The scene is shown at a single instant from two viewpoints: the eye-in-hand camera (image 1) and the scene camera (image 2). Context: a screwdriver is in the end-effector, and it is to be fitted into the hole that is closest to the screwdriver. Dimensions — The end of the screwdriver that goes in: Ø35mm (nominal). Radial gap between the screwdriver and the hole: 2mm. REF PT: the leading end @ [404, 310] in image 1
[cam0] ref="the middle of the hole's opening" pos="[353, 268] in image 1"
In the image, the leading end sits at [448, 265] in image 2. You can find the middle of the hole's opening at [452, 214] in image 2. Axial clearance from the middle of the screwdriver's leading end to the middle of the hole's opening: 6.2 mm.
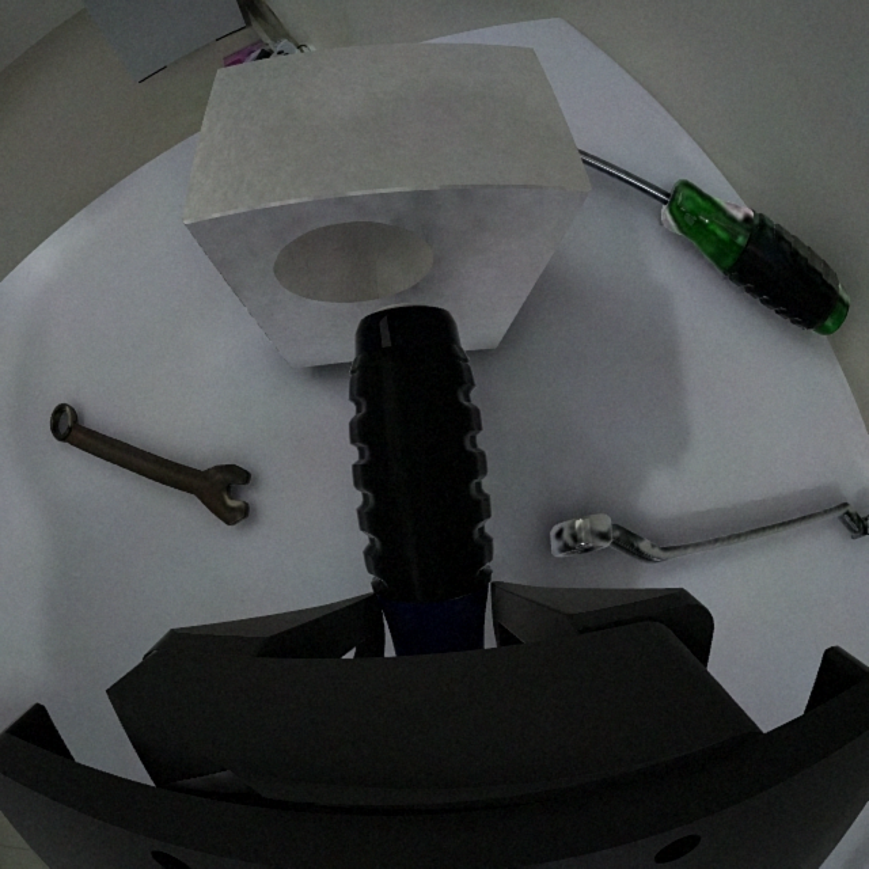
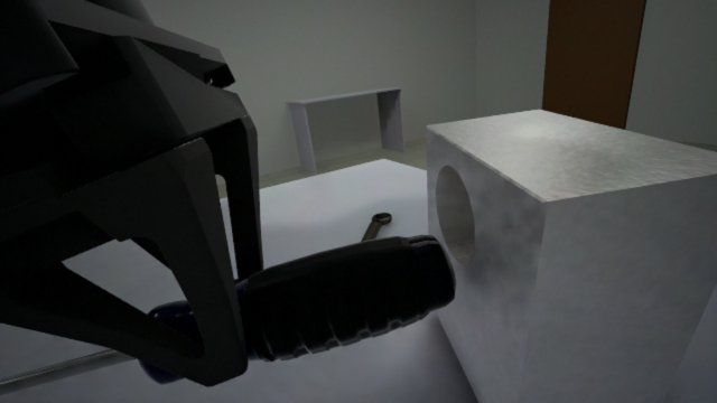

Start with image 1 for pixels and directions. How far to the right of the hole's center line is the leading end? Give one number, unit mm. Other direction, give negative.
12.0
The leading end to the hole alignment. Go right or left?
Left
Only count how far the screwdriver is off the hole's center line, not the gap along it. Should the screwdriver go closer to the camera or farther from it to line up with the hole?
Closer
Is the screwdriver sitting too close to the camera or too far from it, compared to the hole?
Too far
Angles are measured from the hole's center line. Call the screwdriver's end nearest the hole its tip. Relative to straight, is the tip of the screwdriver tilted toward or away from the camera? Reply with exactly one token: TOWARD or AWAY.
TOWARD
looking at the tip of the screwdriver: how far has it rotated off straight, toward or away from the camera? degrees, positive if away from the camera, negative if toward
-7°
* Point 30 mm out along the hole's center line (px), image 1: [362, 385]
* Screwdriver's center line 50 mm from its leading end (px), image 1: [422, 497]
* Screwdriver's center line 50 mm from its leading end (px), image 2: [321, 300]
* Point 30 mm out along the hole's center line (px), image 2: [378, 226]
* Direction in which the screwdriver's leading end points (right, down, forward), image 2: [0.97, -0.26, 0.01]
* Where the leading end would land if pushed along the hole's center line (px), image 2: [464, 262]
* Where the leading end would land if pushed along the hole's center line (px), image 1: [402, 290]
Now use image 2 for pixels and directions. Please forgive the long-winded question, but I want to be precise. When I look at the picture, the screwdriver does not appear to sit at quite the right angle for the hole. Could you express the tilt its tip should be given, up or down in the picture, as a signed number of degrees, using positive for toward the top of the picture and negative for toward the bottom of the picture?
-6°
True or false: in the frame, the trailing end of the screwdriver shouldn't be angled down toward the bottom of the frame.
True
